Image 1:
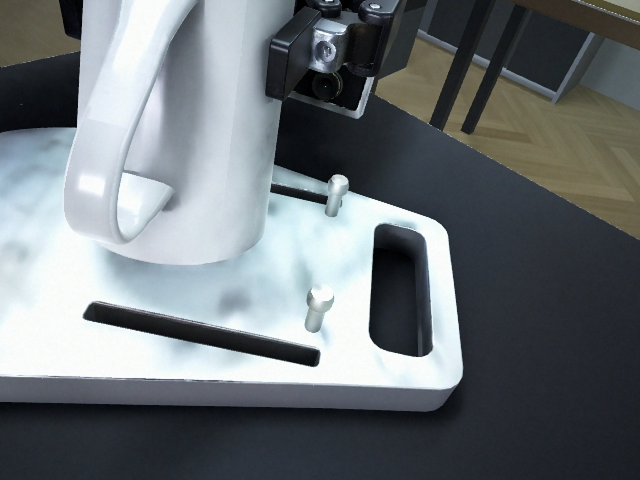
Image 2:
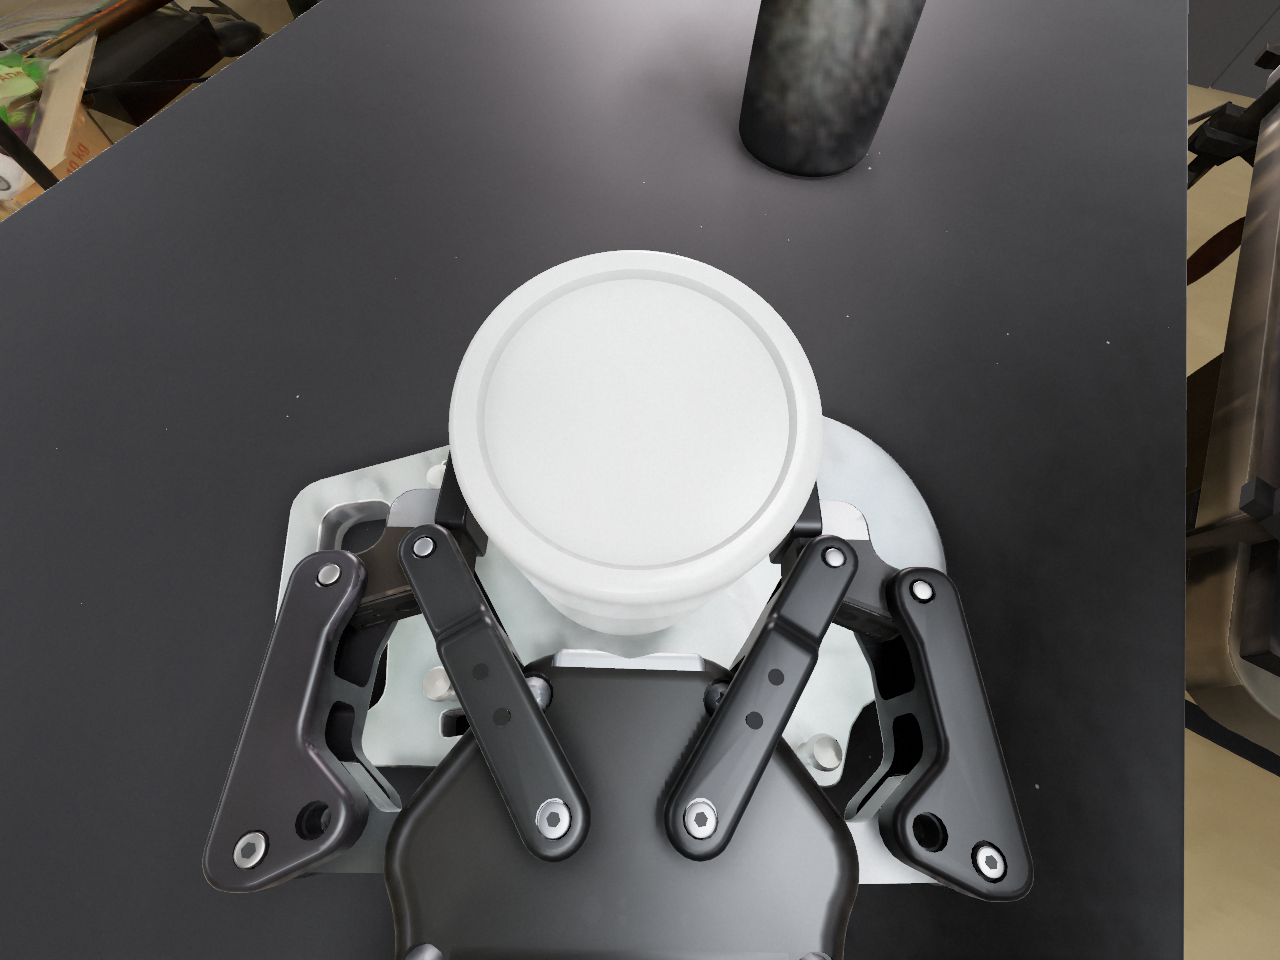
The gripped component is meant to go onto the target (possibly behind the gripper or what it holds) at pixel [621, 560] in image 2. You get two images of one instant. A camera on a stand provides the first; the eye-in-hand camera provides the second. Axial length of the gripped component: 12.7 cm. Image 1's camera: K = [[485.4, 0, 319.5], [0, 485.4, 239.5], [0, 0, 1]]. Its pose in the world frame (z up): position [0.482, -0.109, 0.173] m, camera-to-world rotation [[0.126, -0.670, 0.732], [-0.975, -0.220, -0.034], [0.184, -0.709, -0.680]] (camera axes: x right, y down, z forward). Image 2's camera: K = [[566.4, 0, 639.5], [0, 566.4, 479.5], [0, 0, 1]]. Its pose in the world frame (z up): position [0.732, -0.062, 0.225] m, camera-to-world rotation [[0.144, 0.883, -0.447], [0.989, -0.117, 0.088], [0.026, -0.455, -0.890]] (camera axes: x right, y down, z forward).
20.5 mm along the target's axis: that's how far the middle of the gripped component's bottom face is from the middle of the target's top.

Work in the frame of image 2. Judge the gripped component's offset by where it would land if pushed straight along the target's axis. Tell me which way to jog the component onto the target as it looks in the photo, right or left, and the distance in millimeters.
Left, 2.3 millimeters

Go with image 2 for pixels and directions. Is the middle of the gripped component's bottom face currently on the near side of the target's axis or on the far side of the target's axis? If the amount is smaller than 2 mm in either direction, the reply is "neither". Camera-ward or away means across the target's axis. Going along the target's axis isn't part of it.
far side

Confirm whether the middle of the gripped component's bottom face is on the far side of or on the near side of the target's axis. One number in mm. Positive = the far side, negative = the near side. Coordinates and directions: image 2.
+7.9

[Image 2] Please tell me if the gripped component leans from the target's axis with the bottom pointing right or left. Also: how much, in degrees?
left, 0.5 deg

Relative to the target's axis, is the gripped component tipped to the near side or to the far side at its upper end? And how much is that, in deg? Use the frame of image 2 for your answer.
near side, 13.0 deg
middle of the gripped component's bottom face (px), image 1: (174, 213)
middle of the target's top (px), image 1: (187, 235)
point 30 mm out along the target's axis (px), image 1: (187, 189)
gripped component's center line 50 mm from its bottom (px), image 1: (184, 108)
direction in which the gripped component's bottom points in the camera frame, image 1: [-0.23, 0.84, 0.50]
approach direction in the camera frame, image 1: [-0.18, 0.71, 0.68]
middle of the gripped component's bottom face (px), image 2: (627, 524)
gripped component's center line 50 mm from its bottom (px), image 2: (630, 498)
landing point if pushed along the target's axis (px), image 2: (627, 543)
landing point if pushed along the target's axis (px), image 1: (175, 244)

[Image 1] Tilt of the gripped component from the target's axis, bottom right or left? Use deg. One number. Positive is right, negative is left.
-5.4

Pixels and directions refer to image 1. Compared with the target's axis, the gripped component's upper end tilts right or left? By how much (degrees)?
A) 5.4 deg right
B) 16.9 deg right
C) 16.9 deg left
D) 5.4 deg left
A
